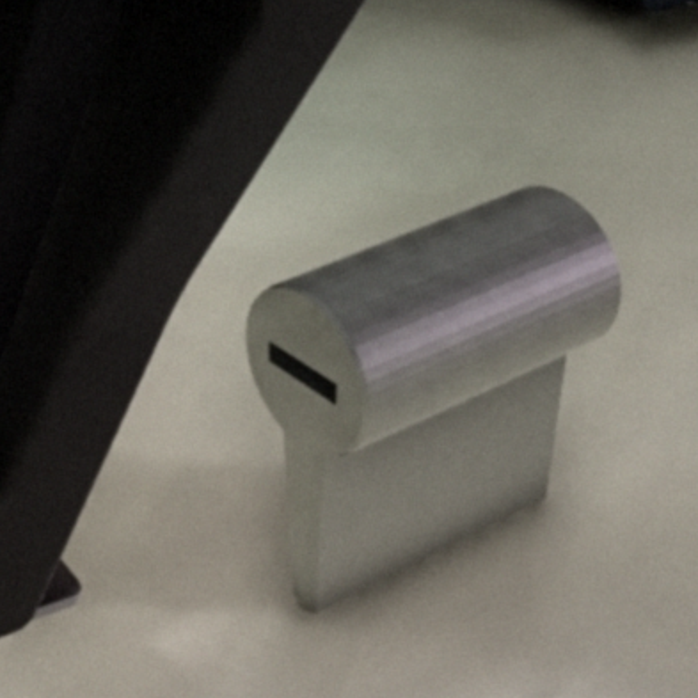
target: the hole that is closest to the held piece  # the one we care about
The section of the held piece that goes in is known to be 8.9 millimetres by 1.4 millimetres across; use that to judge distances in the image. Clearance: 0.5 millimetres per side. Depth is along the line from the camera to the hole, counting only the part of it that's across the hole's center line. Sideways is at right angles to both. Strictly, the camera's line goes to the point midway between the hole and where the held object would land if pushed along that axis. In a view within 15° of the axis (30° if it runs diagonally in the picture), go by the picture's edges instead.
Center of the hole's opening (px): (301, 372)
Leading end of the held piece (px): (61, 564)
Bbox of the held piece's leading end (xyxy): [37, 527, 87, 602]
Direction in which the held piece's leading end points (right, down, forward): [0.87, -0.16, 0.47]
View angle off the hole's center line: 57°
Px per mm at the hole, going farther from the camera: 5.8
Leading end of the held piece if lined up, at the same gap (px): (52, 477)
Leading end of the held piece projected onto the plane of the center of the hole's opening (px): (304, 455)
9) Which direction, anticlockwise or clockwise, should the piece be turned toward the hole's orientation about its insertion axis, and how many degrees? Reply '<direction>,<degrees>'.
anticlockwise,13
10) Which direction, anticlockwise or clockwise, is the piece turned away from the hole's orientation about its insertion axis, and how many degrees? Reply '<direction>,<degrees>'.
clockwise,13
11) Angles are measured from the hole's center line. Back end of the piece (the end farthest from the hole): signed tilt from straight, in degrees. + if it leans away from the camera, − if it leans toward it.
-5°
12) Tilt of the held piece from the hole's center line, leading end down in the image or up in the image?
Down
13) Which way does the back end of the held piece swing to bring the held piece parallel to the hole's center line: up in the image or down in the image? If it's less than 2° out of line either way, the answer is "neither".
Down
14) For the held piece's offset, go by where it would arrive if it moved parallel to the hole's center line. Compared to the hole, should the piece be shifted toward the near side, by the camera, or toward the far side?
Toward the near side, 6 mm.
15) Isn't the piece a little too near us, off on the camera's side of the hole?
No
